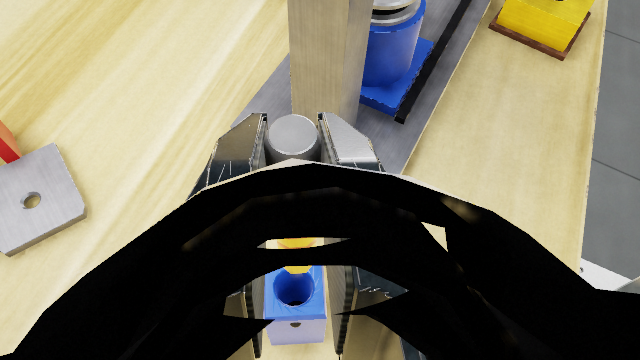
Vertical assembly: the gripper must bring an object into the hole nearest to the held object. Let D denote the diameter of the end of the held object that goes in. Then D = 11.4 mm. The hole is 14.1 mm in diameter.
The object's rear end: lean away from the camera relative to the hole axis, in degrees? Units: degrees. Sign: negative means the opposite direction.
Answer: 1
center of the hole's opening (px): (293, 286)
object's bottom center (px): (297, 256)
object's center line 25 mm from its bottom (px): (295, 222)
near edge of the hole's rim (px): (295, 306)
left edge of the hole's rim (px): (274, 288)
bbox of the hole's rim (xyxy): [274, 268, 313, 306]
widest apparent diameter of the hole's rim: 39 px
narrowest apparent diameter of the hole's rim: 38 px
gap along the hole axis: 31.1 mm
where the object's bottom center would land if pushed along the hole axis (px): (298, 286)
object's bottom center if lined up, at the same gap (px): (291, 257)
